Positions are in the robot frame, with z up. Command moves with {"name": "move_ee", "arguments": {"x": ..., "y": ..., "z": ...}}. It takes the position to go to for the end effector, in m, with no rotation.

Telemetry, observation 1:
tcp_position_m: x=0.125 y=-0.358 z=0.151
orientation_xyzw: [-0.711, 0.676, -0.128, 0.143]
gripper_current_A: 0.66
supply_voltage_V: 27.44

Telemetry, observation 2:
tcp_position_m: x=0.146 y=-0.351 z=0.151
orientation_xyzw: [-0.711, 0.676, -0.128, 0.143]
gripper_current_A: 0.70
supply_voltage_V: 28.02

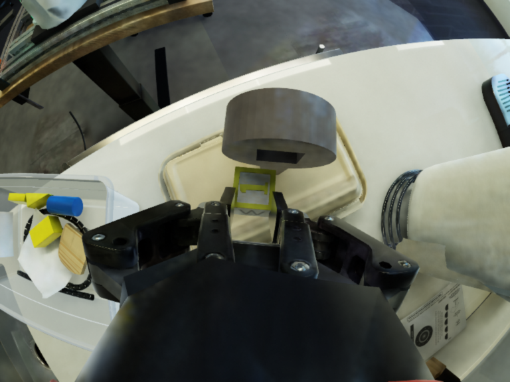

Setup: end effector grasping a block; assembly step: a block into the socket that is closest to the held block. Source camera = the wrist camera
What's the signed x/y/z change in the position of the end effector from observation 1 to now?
x=0.021 y=0.007 z=0.000
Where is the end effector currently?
x=0.146 y=-0.351 z=0.151
